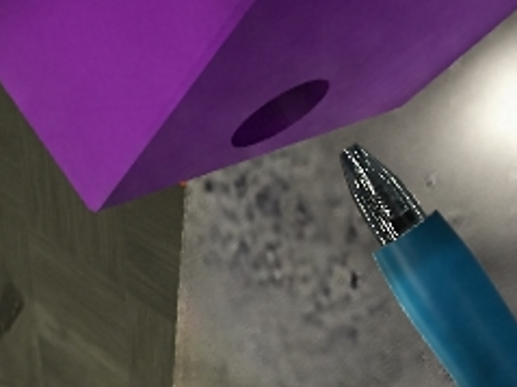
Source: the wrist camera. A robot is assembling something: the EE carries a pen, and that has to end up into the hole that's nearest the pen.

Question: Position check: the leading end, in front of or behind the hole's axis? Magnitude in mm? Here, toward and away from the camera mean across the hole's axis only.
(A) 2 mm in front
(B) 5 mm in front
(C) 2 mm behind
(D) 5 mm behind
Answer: C
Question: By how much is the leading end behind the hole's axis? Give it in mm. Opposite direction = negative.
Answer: 2
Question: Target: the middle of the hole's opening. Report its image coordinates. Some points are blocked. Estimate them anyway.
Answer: (281, 114)
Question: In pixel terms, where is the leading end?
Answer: (348, 149)
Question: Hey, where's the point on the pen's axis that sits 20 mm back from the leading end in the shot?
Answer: (440, 283)
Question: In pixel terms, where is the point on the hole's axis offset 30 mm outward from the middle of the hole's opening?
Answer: (424, 322)
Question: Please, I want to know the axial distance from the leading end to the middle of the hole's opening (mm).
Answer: 7
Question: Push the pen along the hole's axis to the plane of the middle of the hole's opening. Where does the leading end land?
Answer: (313, 98)
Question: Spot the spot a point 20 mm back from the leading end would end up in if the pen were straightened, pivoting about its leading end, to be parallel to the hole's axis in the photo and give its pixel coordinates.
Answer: (439, 283)
